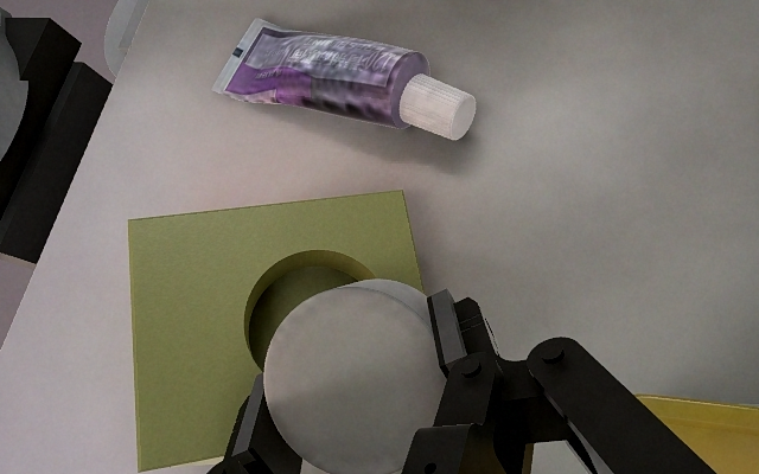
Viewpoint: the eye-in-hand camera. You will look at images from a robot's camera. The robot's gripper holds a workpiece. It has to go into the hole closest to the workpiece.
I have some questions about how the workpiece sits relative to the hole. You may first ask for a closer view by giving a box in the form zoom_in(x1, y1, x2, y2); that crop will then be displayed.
zoom_in(170, 74, 570, 474)
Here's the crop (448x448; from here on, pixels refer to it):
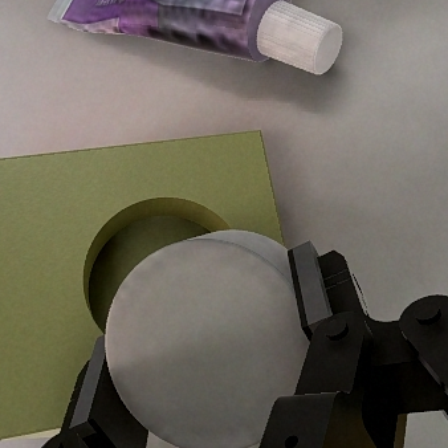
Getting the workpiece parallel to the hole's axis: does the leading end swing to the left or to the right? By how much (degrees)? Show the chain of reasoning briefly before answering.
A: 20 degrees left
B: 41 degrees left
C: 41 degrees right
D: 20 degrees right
Leading end at (235, 317)
30 mm back along its center line: (211, 340)
If it were straight, that would be at (251, 301)
The difference has a component of 37.9 px to the left
At about 3.77 px/mm, that's 37.9 / 3.77 = 10.1 mm
Its tail end leans asin(10.1 / 30) = 20° that way, so its leading end points to the right
Answer: A
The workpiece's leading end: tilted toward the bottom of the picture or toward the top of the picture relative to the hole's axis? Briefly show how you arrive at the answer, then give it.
Leading end at (235, 317)
30 mm back along its center line: (211, 340)
If it were straight, that would be at (251, 301)
The difference has a component of 37.5 px toward the bottom of the picture
At about 3.87 px/mm, that's 37.5 / 3.87 = 9.7 mm
Its tail end leans asin(9.7 / 30) = 19° that way, so its leading end points toward the top of the picture
Answer: Up
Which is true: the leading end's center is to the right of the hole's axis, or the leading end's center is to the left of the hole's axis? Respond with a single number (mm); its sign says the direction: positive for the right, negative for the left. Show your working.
Leading end at (235, 317), hole at (167, 275)
Gap along the axis ≈ 13.0 mm
Pushed straight in, it lands at (229, 322)
Its miss has a component of 63.1 px to the right
Scale that way ≈ 3.02 px/mm
Offset = 63.1 / 3.02 = 20.9 mm
Answer: 20.9
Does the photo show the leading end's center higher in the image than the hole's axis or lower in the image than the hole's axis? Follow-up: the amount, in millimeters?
Lower, 15.0 mm
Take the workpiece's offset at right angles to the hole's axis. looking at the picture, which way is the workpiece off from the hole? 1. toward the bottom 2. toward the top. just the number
1
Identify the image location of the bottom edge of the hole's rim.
(164, 360)
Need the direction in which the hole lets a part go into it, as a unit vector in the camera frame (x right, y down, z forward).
[-0.14, 0.34, 0.93]
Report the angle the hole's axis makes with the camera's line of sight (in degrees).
12 degrees
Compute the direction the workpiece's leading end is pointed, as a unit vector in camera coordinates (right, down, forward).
[0.21, 0.01, 0.98]
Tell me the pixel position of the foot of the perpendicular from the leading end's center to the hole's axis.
(168, 267)
